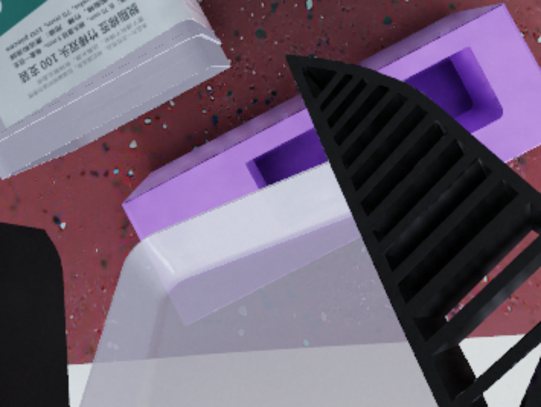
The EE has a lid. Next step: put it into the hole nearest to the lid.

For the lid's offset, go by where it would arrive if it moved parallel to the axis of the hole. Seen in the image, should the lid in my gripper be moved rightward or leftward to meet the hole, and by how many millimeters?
Rightward, 33 mm
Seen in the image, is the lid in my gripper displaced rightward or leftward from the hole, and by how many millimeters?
Leftward, 33 mm
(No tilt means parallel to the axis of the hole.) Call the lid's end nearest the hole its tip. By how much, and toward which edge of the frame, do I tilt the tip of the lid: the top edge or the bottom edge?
26° toward the bottom edge
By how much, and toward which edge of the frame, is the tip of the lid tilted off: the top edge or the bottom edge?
26° toward the top edge
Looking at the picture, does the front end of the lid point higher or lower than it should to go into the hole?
higher
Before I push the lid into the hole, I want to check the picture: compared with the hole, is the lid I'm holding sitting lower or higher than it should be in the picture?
lower
